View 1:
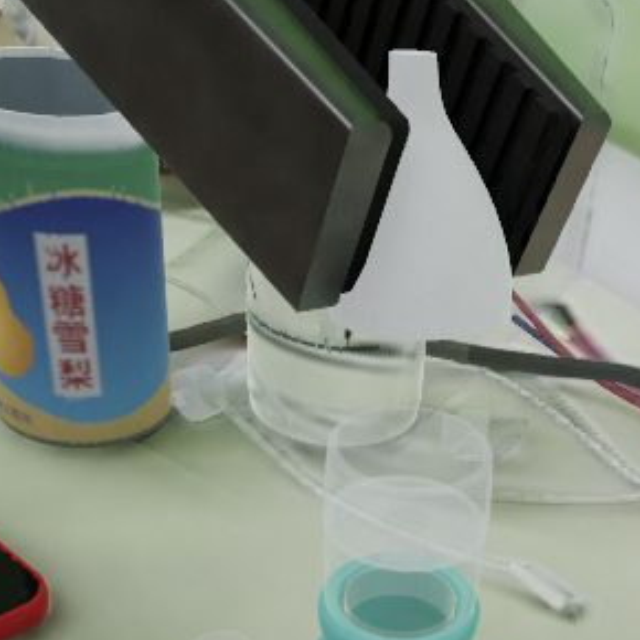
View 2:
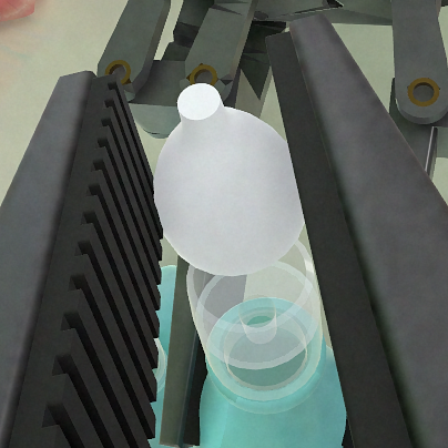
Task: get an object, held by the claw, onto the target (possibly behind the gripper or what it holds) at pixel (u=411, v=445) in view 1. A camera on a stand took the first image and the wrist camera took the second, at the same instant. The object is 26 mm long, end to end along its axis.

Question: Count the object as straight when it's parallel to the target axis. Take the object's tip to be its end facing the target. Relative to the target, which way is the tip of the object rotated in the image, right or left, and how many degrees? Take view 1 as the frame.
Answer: Right, 6 degrees
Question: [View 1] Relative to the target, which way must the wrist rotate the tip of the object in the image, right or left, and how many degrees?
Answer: Left, 6 degrees
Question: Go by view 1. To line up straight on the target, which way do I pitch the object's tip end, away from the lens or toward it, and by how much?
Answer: Away from the lens, 10°
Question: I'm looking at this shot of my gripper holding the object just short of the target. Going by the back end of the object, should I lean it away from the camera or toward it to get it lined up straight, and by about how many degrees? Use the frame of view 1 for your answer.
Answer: Toward the camera, 10°
